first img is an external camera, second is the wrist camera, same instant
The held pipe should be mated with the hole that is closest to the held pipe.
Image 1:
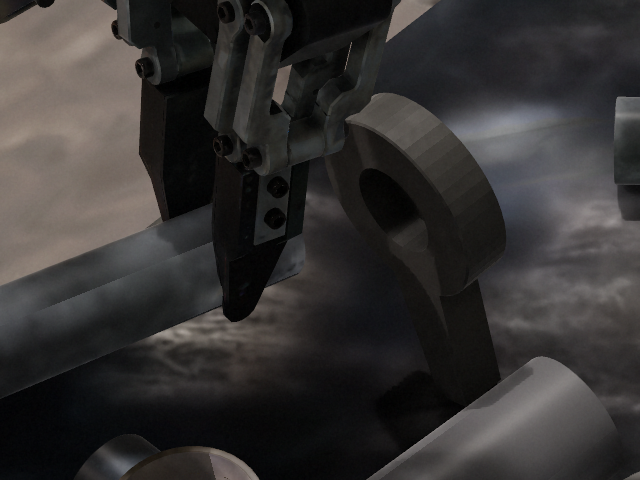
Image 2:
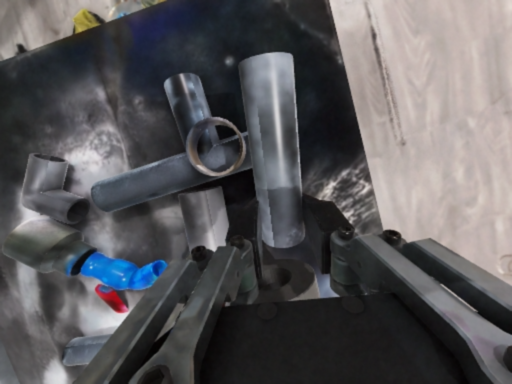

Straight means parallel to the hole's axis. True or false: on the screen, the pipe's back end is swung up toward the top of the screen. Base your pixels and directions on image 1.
True
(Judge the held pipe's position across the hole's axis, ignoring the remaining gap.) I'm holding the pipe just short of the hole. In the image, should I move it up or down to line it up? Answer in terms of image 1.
down
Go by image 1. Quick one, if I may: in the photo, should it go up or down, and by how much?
Down, 14.8 mm
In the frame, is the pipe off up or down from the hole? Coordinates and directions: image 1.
up
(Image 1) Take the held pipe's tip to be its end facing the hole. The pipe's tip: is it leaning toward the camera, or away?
away
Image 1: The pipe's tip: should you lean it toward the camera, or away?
toward
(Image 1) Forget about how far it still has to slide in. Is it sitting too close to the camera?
No
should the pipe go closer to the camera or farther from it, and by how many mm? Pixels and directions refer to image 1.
closer to the camera, 4.1 mm
